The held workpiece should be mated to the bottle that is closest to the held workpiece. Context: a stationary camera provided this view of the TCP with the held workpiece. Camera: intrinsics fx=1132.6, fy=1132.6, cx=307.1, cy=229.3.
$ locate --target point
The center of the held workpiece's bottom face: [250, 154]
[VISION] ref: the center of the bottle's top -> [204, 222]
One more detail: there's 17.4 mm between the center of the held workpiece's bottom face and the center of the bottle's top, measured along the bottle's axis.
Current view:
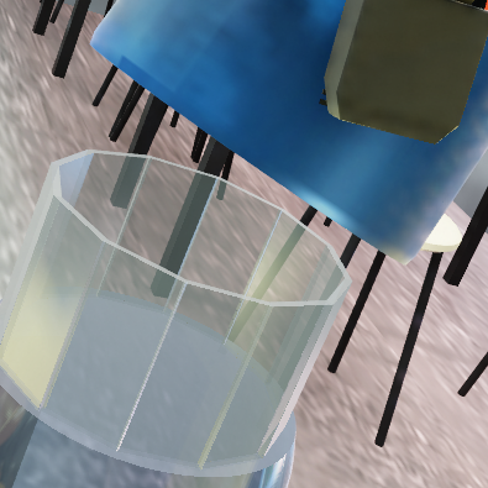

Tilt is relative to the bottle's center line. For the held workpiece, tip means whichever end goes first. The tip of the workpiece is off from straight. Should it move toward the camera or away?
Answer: away

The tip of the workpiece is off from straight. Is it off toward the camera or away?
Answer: toward

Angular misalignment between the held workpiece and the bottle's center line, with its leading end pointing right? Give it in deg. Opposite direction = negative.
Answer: -12.5

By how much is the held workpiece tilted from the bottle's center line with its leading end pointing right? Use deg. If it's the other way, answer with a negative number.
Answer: -12.5

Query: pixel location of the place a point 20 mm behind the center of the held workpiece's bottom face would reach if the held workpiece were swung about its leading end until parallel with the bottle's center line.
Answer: [296, 42]

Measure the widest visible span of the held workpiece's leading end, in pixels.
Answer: 390 px

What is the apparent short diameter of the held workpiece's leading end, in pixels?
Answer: 13 px

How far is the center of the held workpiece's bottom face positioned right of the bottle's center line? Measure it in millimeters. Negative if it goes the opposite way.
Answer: 2.8

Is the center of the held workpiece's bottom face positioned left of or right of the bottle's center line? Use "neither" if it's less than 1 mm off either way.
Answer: right

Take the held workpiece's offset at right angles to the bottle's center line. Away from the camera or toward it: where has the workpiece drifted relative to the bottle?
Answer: Toward it

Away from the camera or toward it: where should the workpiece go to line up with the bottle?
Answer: Away from it

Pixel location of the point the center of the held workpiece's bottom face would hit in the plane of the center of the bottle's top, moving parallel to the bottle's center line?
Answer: [212, 246]

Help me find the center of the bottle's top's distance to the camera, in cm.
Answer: 20.1 cm
